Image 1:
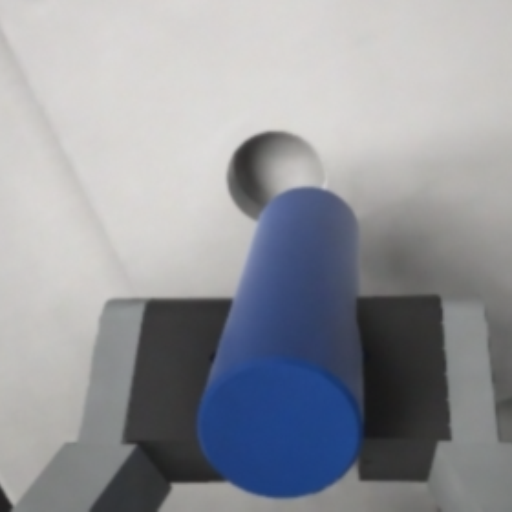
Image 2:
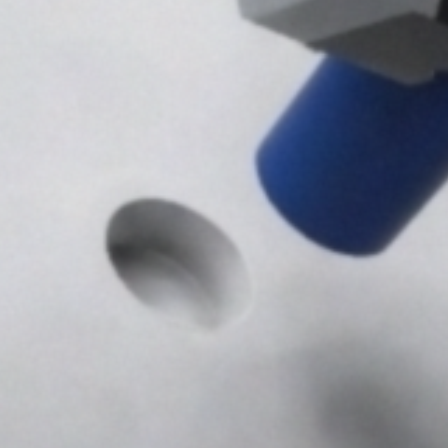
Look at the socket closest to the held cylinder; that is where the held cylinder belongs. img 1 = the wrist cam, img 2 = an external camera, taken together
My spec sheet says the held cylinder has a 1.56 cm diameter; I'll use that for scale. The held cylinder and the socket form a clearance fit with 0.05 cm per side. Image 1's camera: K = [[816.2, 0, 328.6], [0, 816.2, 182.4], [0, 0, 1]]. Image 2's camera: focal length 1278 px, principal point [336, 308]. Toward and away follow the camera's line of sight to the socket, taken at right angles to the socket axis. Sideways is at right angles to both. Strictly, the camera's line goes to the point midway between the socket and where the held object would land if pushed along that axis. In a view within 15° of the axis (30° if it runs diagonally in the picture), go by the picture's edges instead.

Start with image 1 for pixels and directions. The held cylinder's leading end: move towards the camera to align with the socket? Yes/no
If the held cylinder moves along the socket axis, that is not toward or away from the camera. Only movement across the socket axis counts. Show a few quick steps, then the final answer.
Image 1: leading end at [308, 235], socket at [277, 179]
Image 2: leading end at [324, 195], socket at [182, 261]
Let g be the gap along the axis, d the offset away from image 1's camera, and s the offset to the right in image 1
s ≈ 6.6 mm
In image 1 it looks 6.7 mm out along the axis: 0.32 g + 0.94 d - 0.07 s = 6.7
In image 2 it looks 13.1 mm out along the axis: 0.76 g - 0.62 d + 0.19 s = 13.1
Solving: g = 17.1 mm, d = 1.8 mm
Final answer: yes

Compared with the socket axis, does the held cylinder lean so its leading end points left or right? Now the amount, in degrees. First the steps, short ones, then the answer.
Leading end at [308, 235]
30 mm back along its center line: [294, 332]
If it were straight, that would be at [294, 332]
The difference has a component of 0.6 px left
At about 8.7 px/mm, that's 0.6 / 8.7 = 0.1 mm
Its rear end leans asin(0.1 / 30) = 0° that way
Final answer: 0°

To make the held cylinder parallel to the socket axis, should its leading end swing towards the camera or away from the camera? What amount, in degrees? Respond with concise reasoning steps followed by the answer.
If it were straight, the held cylinder would be seen about 22° from end-on
It's seen about 22° from end-on
Its rear end leans 22 - 22 = 0°
Final answer: 0°
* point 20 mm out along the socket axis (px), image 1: [264, 222]
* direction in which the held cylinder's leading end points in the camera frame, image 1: [0.03, -0.31, 0.95]
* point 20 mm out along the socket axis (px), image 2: [282, 129]
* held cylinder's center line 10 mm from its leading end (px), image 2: [382, 124]
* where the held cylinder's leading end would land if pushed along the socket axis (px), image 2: [237, 300]
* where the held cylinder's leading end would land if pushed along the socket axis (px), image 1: [313, 197]

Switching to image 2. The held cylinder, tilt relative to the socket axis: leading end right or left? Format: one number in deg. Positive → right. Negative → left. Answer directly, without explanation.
0

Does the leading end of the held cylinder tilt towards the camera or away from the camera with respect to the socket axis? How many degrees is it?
0°
